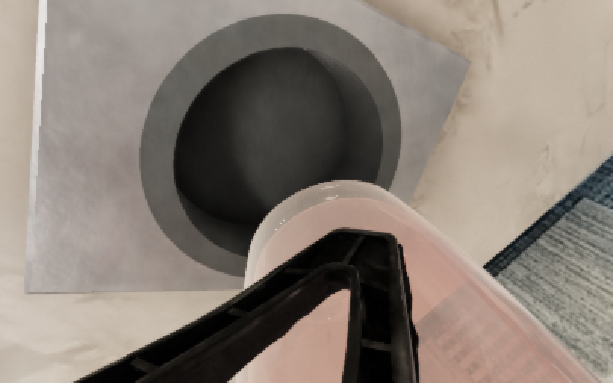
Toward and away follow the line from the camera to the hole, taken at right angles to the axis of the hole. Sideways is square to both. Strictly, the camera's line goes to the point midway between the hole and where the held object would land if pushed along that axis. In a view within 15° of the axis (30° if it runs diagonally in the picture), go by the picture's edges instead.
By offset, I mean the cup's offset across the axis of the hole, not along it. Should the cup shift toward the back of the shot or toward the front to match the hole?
Toward the front
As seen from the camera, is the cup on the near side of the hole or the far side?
far
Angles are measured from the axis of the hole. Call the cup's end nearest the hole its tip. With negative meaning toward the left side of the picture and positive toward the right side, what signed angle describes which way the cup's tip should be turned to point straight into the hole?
-13°
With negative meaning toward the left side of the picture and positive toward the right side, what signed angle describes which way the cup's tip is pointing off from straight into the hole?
+13°
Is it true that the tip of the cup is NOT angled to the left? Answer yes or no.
yes
